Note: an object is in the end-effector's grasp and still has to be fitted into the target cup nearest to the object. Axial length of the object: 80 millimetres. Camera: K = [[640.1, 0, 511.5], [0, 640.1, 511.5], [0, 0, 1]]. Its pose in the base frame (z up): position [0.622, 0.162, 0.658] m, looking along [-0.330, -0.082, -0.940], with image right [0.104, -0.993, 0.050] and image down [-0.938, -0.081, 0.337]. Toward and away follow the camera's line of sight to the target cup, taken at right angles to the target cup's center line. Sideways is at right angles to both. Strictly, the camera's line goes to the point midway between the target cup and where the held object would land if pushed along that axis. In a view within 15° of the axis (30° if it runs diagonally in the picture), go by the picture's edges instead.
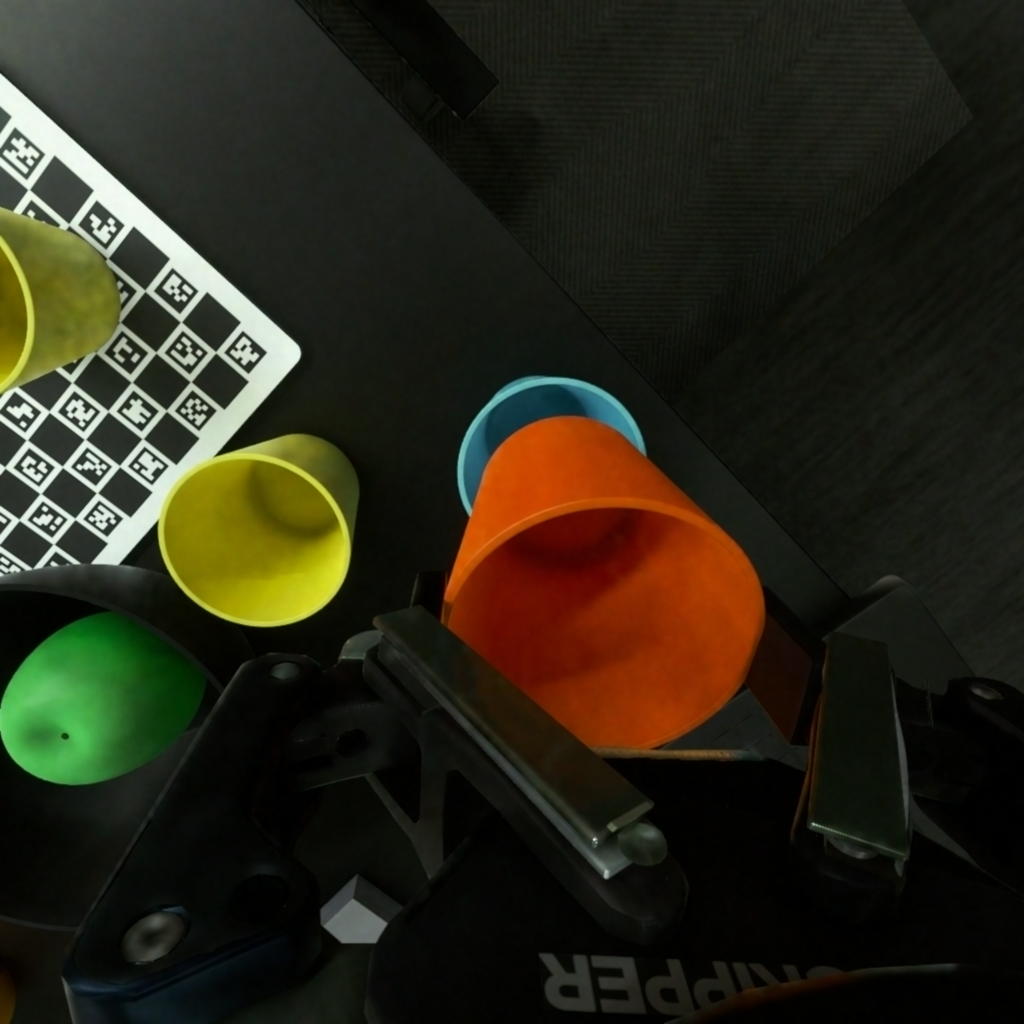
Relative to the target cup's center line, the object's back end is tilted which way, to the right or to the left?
Left
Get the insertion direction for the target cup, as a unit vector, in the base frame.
[0.00, 0.00, -1.00]
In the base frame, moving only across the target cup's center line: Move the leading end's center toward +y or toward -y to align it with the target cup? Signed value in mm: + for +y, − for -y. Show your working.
Move to the right ≈ -0.8 mm, along [0.47, -0.88, 0.00]
Move further from the camera ≈ 4.7 mm, along [-0.88, -0.47, 0.00]
y: -0.8 × -0.88 + 4.7 × -0.47 = -1.5 mm
So: -1.5
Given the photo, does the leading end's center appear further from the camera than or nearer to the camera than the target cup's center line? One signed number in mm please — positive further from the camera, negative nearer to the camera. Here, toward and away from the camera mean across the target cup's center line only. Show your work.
Leading end at (563, 493), target cup at (553, 473)
Gap along the axis ≈ 40.7 mm
Pushed straight in, it lands at (551, 462)
Its miss has a component of 11.0 px nearer to the camera
Scale that way ≈ 2.34 px/mm
Offset = 11.0 / 2.34 = 4.7 mm
So: -4.7
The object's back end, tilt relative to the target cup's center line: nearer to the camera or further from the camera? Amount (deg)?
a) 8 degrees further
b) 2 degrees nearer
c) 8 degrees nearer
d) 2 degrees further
a
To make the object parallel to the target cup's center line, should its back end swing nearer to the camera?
Yes
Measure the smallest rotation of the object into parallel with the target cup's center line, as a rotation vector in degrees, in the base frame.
[0, 8, 0]
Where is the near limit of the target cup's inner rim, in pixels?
(519, 390)
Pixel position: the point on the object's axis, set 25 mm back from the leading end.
(572, 529)
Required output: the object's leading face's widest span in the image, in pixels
166
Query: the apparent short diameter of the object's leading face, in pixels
146
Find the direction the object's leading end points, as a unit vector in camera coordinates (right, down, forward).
[-0.04, -0.47, 0.88]
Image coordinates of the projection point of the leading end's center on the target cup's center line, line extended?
(566, 506)
